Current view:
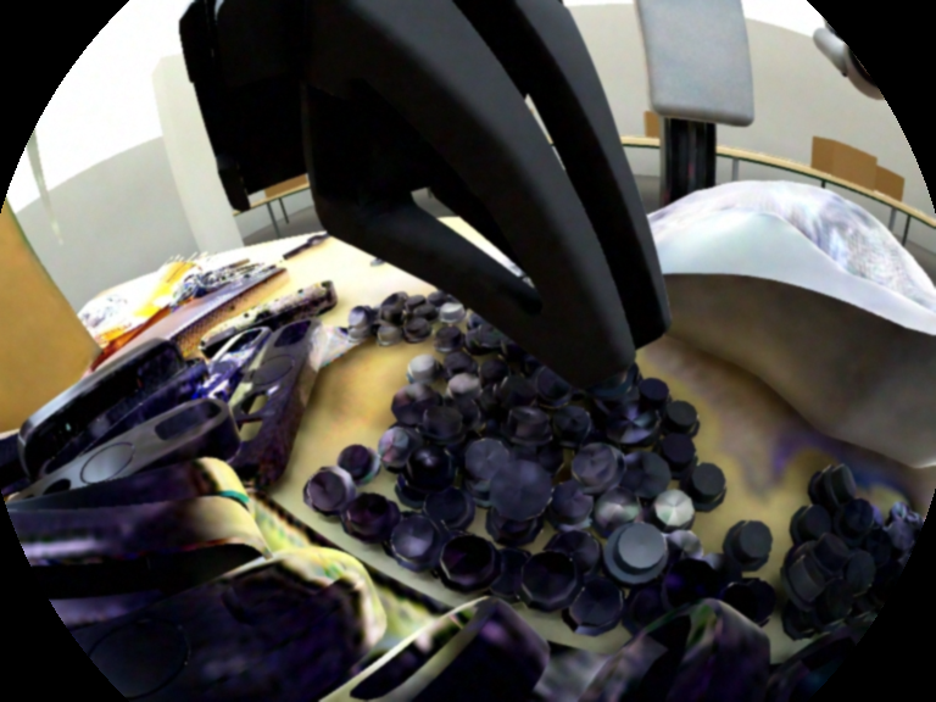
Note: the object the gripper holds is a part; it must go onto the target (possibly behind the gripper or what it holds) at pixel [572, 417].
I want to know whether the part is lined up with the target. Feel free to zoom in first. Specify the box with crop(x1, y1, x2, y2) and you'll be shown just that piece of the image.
crop(460, 300, 690, 530)
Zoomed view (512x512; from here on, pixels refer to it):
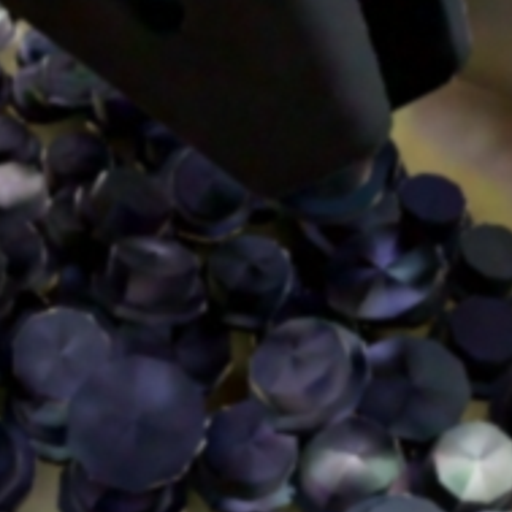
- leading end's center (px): (313, 166)
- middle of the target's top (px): (250, 261)
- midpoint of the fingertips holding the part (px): (375, 137)
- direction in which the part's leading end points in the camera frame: [0.08, 0.74, 0.67]
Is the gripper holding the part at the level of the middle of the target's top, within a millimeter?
no
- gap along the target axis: 21.9 mm
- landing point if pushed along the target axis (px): (290, 319)
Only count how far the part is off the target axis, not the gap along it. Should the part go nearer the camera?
No
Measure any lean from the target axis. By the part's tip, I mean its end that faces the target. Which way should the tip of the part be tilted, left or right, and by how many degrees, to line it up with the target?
Right, 6.0 degrees
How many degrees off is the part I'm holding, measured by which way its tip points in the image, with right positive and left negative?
-6.0°
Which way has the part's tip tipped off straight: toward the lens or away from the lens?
Away from the lens, by 4.4°.
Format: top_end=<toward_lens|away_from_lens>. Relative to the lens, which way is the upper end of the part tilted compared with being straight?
top_end=toward_lens
